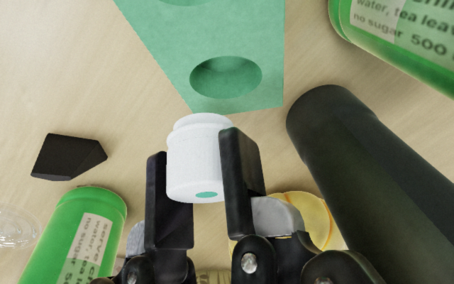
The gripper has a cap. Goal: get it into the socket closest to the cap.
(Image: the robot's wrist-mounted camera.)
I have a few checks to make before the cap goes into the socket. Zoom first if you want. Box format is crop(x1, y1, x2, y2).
crop(100, 50, 300, 250)
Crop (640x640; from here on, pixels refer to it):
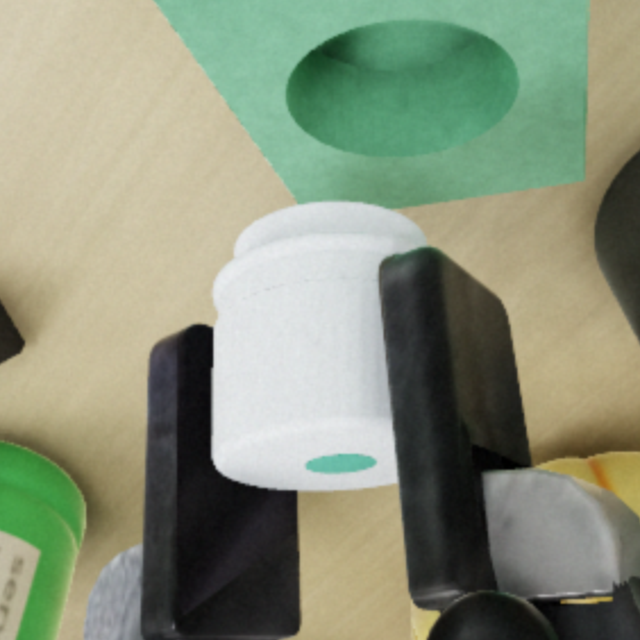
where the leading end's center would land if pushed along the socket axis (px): (326, 99)

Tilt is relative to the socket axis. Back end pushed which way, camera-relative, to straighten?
Away from the camera.

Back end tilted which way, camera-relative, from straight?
Toward the camera.
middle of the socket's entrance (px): (402, 97)
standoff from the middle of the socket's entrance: 24 mm
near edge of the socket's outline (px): (404, 19)
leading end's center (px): (332, 252)
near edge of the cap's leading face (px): (324, 200)

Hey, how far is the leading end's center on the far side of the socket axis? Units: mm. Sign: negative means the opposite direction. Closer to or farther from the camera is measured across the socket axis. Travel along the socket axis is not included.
-1
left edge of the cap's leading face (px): (235, 258)
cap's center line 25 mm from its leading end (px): (339, 433)
